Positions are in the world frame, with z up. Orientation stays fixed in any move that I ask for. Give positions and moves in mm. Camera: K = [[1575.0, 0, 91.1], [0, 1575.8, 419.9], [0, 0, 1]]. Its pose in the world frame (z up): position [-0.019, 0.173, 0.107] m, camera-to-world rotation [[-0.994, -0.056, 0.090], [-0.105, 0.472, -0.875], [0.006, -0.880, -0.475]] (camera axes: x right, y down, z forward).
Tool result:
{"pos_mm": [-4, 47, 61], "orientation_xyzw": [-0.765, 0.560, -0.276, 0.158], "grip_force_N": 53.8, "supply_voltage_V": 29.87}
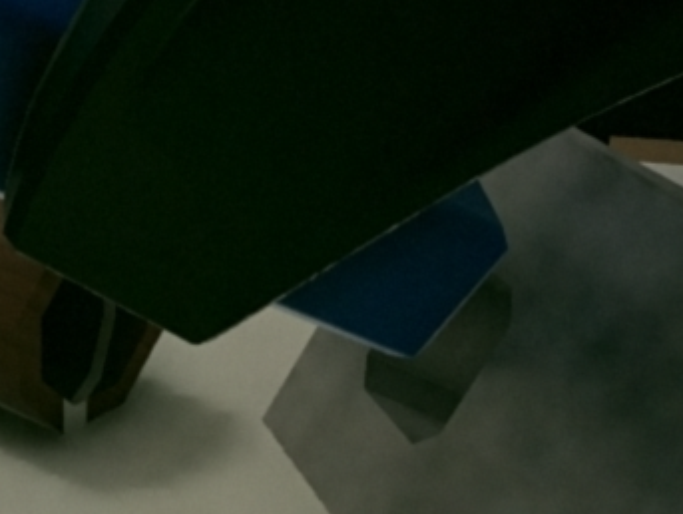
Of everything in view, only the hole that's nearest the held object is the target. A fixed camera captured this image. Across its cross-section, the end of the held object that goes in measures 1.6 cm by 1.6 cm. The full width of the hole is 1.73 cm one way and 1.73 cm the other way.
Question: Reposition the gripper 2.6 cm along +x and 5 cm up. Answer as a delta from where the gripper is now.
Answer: [26, 0, 50]
